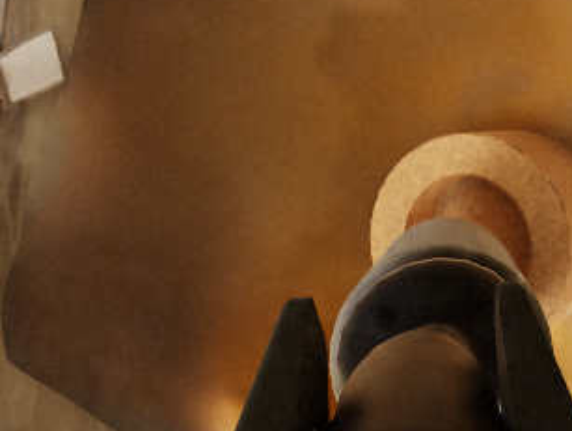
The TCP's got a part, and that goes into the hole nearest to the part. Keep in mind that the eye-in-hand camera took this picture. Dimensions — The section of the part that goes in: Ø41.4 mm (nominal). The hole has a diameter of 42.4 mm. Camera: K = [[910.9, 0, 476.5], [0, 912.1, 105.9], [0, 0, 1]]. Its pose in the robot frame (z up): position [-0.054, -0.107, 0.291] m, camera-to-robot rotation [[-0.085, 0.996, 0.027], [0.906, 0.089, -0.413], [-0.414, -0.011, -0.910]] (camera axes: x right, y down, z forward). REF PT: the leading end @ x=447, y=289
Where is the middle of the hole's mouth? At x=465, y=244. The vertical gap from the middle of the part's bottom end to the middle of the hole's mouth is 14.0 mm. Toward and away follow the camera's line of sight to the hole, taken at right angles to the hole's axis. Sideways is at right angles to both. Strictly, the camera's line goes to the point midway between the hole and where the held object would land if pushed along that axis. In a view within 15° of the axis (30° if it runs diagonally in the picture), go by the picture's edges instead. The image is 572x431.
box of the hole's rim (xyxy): [404, 174, 530, 315]
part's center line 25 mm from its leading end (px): x=448, y=303
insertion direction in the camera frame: [0.41, 0.01, 0.91]
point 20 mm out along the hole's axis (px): x=435, y=253
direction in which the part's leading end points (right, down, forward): [-0.05, 0.06, 1.00]
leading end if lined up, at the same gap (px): x=444, y=250

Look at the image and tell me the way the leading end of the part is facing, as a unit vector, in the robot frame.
[0.09, -0.45, -0.89]

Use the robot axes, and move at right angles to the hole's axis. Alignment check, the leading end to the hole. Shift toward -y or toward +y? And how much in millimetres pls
2 mm -y

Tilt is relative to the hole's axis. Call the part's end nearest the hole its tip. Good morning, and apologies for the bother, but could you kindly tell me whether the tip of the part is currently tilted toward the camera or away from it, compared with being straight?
Away

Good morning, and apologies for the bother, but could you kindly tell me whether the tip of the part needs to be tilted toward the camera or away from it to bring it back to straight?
Toward

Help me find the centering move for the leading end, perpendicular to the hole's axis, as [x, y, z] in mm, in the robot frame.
[-10.9, -1.9, 0.0]

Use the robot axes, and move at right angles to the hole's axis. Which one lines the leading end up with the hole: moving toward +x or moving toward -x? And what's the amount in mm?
11 mm -x
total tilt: 27 degrees
